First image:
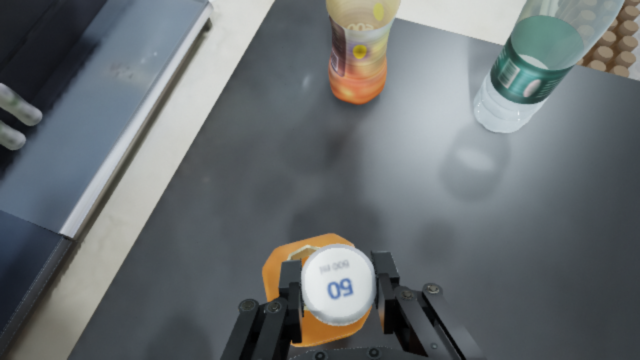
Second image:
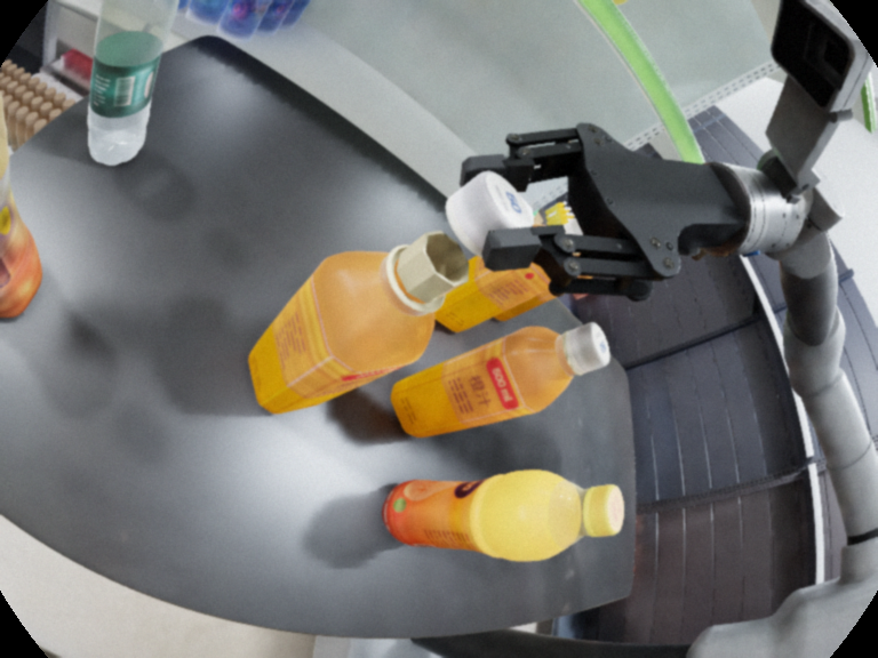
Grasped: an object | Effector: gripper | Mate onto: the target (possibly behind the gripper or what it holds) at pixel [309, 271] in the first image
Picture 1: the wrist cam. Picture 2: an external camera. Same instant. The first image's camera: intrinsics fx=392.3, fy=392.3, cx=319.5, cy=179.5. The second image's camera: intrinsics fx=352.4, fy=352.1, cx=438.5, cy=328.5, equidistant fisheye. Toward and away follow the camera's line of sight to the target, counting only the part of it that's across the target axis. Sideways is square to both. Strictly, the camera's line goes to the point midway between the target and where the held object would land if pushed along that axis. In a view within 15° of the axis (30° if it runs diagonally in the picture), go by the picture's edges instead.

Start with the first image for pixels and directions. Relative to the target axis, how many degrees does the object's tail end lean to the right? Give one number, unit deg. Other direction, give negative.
0
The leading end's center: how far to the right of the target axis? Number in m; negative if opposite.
0.0138
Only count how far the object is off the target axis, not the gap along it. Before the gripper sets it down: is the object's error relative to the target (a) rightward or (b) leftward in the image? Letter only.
a
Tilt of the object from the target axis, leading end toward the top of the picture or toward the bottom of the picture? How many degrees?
0°
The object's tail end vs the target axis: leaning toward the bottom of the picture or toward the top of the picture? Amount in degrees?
0°
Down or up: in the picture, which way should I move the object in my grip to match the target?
up
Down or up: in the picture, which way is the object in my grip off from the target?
down
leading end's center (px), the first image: [338, 288]
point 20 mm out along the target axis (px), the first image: [306, 263]
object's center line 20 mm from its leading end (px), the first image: [338, 281]
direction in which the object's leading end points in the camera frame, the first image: [0.04, 0.39, 0.92]
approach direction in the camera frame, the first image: [0.04, 0.39, 0.92]
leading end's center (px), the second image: [473, 226]
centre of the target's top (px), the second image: [447, 257]
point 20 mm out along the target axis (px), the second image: [483, 232]
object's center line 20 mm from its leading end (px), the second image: [508, 201]
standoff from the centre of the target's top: 0.0094 m
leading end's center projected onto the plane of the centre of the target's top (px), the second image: [458, 237]
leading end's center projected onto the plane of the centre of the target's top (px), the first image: [338, 290]
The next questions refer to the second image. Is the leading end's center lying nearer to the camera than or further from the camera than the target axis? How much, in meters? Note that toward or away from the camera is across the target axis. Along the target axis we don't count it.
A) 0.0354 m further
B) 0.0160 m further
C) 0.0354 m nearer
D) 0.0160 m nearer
B
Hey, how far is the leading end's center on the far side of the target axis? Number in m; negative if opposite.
0.0160
